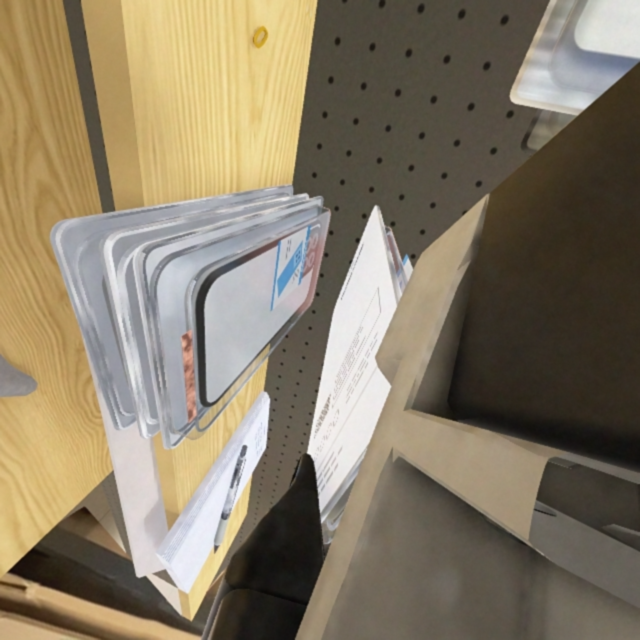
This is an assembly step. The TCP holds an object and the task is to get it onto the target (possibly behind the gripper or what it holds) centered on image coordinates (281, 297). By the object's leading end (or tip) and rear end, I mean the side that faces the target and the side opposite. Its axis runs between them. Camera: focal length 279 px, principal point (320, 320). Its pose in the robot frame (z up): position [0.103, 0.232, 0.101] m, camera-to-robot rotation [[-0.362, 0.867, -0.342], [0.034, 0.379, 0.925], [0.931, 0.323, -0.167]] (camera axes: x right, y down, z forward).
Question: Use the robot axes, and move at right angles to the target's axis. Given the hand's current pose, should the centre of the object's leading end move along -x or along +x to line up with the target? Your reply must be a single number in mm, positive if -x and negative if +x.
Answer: +4
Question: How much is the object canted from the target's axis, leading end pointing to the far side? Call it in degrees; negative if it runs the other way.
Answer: -12
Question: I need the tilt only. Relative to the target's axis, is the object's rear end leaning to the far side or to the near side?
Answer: Far side
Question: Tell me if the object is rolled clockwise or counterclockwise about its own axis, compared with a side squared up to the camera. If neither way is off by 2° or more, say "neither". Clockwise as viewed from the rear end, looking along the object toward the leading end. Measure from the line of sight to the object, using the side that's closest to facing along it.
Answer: Counterclockwise
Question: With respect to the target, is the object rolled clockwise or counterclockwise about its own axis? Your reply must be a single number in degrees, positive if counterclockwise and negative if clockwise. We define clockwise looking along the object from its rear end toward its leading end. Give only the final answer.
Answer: +1
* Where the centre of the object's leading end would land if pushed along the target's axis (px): (276, 296)
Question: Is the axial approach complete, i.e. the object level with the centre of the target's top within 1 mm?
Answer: No
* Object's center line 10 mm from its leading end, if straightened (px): (362, 325)
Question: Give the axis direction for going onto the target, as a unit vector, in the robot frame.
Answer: [0.00, 0.00, -1.00]
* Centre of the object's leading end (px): (346, 320)
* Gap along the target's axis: 46 mm
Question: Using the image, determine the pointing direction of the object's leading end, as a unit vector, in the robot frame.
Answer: [0.09, -0.19, -0.98]
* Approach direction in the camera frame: [-0.93, -0.32, 0.17]
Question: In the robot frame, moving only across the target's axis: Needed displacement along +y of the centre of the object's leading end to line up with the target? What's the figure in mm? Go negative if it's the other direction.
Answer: +9
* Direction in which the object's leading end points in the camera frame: [-0.95, -0.32, -0.05]
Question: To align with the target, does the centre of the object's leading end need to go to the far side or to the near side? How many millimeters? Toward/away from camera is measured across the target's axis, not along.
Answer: Far side, 10 mm
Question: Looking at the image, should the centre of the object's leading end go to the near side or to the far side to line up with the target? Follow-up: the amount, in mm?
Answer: Far side, 10 mm
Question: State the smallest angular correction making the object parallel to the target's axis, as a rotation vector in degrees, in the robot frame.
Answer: [11, 5, 0]
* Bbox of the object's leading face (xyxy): [286, 201, 413, 562]
